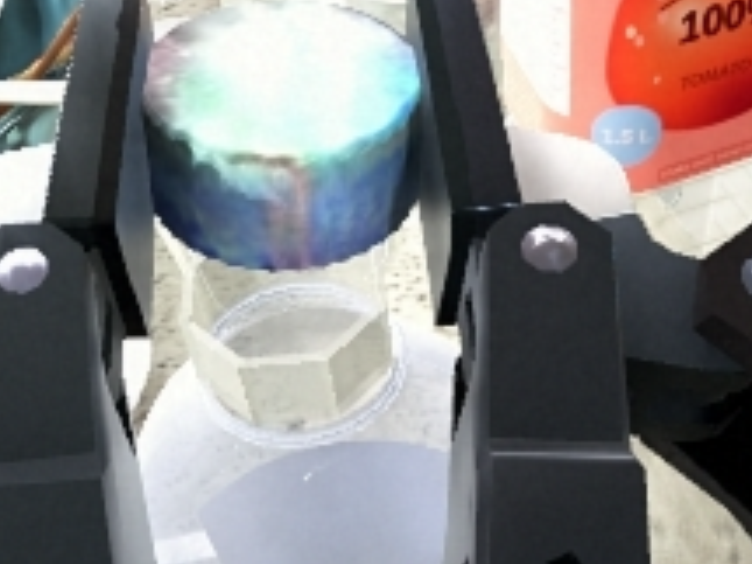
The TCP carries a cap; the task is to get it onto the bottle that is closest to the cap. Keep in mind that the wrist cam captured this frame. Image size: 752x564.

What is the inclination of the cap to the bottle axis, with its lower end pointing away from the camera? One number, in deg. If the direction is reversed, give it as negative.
0
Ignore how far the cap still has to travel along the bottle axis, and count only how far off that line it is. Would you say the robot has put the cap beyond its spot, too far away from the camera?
Yes
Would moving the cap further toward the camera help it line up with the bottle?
Yes
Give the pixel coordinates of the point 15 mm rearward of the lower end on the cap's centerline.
(280, 75)
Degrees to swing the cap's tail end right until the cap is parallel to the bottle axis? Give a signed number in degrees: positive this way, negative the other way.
-7
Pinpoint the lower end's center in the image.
(283, 175)
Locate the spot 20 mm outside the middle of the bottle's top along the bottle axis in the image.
(258, 172)
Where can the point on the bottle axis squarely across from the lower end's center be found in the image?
(263, 195)
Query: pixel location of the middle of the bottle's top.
(282, 285)
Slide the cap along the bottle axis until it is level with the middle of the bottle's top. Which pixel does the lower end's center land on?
(300, 265)
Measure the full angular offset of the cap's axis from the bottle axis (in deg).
7 degrees
